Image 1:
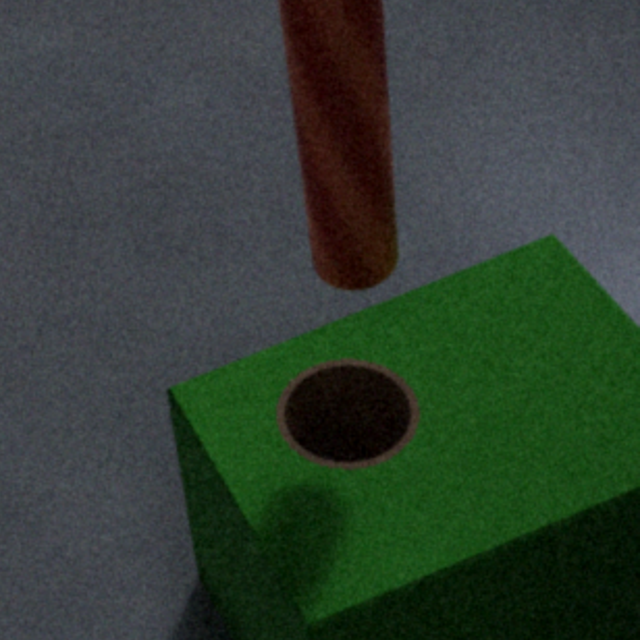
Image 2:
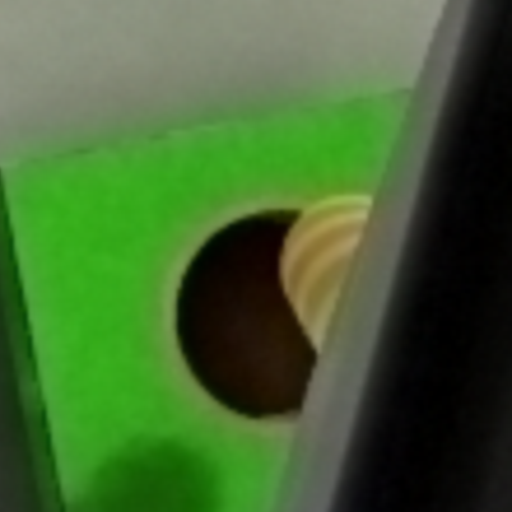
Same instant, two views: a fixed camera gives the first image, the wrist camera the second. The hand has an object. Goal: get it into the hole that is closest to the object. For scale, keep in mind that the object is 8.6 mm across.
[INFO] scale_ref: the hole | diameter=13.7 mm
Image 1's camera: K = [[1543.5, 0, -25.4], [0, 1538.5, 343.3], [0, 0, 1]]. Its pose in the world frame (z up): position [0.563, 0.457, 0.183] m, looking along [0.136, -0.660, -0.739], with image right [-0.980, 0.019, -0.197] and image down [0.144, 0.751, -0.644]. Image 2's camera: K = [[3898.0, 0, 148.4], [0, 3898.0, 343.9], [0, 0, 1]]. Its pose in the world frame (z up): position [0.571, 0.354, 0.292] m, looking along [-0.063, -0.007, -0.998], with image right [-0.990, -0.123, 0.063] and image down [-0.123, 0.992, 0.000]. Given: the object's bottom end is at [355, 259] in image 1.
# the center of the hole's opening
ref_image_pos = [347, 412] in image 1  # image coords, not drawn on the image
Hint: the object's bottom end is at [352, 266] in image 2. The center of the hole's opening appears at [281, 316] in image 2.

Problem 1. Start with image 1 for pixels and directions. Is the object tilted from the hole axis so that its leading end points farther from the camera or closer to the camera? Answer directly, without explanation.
farther

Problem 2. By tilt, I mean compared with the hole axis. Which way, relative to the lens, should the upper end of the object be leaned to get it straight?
Away from the lens

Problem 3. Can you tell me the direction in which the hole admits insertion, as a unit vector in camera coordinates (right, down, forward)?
[0.20, 0.64, 0.74]

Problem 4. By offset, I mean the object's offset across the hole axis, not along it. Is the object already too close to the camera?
No

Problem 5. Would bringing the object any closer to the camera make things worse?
No

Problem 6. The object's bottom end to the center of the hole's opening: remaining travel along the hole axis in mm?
21.5 mm

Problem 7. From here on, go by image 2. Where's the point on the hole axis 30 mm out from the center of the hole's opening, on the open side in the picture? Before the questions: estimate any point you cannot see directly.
[332, 312]

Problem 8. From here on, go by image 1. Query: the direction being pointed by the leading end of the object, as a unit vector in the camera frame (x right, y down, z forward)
[0.25, 0.57, 0.78]

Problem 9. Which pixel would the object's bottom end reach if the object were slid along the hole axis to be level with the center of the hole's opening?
[358, 389]

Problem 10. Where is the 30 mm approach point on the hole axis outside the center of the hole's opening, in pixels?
[341, 225]

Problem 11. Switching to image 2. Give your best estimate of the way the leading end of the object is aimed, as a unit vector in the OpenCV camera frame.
[0.00, -0.07, 1.00]

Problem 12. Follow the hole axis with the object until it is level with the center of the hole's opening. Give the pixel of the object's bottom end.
[314, 272]

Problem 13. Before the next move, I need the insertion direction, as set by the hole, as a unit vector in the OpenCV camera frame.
[-0.06, 0.00, 1.00]

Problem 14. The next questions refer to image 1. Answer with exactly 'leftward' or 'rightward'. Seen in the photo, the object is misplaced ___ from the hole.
rightward

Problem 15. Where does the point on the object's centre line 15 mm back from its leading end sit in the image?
[346, 163]

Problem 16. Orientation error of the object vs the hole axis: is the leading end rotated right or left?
right

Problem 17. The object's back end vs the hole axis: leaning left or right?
left

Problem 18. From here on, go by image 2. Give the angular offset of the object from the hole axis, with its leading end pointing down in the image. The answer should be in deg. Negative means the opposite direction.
-4

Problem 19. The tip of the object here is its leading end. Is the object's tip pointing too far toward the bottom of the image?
No
